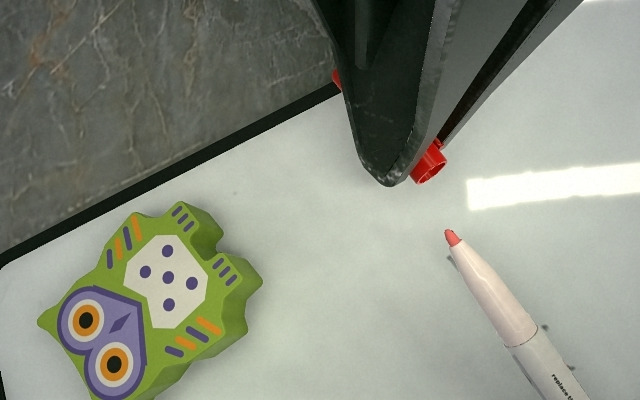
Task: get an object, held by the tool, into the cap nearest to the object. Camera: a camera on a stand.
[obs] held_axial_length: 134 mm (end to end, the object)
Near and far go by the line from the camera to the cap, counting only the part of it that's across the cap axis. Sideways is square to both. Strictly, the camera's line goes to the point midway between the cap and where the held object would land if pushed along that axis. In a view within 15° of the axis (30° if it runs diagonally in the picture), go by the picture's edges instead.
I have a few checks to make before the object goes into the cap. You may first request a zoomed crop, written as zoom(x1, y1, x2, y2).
zoom(350, 130, 550, 330)
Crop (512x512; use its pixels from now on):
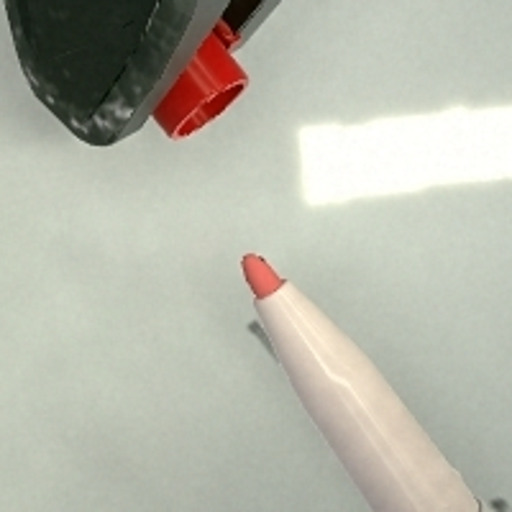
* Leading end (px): x=245, y=255
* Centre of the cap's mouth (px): x=210, y=109
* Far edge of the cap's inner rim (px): x=214, y=116
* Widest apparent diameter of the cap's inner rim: 84 px
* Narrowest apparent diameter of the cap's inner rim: 16 px
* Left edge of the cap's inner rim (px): x=177, y=135
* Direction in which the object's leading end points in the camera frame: [-0.58, -0.82, 0.01]
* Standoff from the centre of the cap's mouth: 15 mm
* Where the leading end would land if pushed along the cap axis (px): x=152, y=136
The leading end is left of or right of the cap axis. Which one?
Left
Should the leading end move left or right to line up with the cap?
Right
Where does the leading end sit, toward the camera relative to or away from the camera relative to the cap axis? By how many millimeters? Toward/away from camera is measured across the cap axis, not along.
7 mm toward
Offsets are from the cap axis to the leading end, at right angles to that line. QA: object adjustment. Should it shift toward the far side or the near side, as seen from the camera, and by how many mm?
Far side, 7 mm
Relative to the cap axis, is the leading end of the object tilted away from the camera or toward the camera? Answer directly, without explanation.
Toward
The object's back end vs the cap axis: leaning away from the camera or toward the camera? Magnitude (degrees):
16° away
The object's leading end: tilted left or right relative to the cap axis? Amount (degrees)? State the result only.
3° right
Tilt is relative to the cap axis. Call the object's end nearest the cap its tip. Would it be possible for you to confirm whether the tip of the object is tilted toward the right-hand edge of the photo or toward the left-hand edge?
It is tilted toward the right-hand edge.
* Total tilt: 16°
